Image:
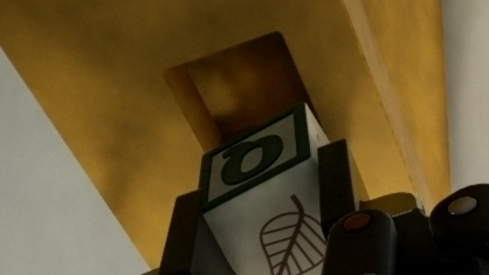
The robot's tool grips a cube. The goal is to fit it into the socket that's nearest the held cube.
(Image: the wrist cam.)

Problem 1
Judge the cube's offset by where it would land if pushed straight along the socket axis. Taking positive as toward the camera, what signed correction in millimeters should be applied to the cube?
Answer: +10 mm
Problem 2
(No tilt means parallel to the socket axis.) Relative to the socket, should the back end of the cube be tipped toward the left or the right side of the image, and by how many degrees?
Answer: Toward the left side, 3.6 degrees
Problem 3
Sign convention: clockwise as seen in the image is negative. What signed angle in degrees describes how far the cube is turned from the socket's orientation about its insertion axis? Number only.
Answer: 8.0
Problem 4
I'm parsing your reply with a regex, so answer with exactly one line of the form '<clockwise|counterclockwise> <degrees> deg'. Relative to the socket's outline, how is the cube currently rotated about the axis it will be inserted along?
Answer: counterclockwise 8.0 deg
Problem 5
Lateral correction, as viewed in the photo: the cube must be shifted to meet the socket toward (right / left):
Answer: Left
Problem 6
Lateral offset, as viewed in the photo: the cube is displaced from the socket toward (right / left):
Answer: Right
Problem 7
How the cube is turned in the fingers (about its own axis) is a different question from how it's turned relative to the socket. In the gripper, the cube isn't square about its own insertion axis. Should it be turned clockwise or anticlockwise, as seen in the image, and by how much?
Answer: clockwise, 8.8°
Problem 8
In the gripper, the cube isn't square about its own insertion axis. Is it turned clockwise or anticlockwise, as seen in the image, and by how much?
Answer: anticlockwise, 8.8°
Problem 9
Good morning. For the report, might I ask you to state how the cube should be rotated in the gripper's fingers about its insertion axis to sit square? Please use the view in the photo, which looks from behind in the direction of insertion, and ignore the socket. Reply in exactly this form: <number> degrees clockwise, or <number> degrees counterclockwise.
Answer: 8.8 degrees clockwise
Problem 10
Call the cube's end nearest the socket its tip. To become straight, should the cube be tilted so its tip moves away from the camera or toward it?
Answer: It should be tilted so its tip moves toward the camera.
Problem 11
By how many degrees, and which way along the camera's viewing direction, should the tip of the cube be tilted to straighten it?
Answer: 7.5° toward the camera
